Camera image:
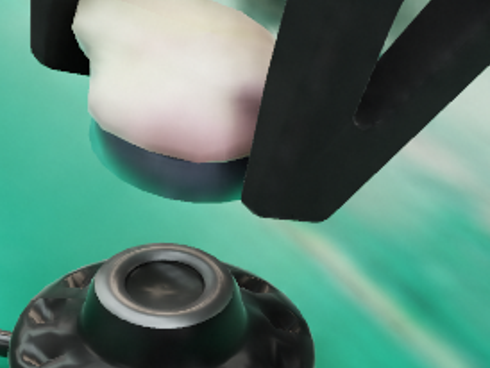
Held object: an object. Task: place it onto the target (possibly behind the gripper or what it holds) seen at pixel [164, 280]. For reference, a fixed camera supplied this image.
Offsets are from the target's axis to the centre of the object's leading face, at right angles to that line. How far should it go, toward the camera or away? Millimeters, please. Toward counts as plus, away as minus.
+2.8 mm
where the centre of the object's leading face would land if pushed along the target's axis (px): (187, 268)
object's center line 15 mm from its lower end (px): (204, 41)
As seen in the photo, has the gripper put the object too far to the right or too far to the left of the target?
It has put it too far to the right.
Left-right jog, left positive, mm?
2.9 mm
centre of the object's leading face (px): (190, 143)
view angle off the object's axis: 56°
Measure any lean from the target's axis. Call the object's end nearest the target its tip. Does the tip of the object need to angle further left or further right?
Further right
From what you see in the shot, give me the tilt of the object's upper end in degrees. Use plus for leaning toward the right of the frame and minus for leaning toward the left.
6°
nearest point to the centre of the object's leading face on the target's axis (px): (166, 155)
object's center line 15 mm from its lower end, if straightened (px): (192, 39)
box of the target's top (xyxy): [92, 237, 236, 326]
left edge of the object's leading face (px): (88, 131)
